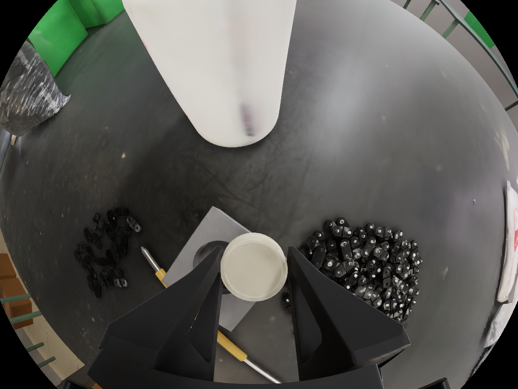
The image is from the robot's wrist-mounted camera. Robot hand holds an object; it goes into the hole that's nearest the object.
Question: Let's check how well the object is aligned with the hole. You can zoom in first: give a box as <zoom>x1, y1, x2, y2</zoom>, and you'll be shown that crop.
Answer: <zoom>160, 140, 360, 340</zoom>
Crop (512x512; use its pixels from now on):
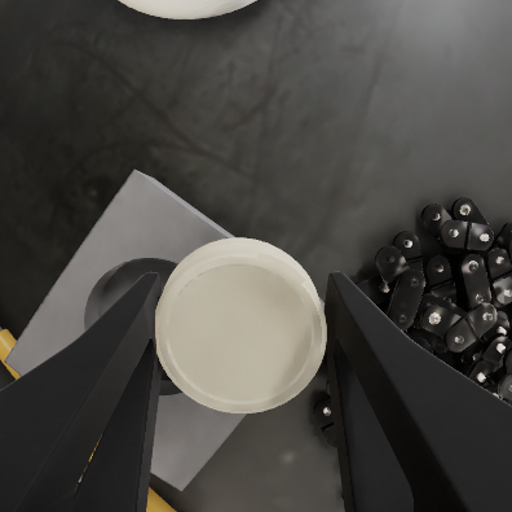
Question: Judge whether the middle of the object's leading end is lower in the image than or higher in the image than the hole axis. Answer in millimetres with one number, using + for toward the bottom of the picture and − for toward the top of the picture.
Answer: -9.1
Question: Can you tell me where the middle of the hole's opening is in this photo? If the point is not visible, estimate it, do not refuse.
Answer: [153, 328]
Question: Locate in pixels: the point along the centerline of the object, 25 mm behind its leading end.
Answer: [239, 337]
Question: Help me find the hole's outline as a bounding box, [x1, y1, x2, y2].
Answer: [84, 258, 226, 395]
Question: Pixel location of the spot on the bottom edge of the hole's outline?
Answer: [155, 396]
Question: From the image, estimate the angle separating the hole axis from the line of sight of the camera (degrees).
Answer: 16.5°
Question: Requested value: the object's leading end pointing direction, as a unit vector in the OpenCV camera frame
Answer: [-0.01, 0.15, 0.99]
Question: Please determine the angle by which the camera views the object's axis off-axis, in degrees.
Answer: 11.7°
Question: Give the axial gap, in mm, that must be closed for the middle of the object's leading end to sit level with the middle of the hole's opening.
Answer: 19.5 mm
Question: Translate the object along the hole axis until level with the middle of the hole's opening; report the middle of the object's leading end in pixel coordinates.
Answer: [241, 301]
